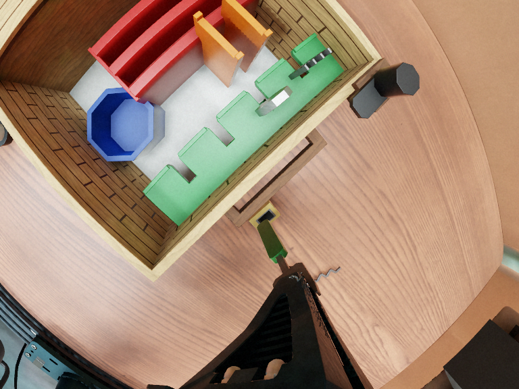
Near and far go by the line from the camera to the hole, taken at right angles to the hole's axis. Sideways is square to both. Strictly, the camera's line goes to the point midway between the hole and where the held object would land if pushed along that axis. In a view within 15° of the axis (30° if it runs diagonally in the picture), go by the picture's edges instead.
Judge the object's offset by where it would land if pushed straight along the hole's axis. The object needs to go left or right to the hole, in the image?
Right
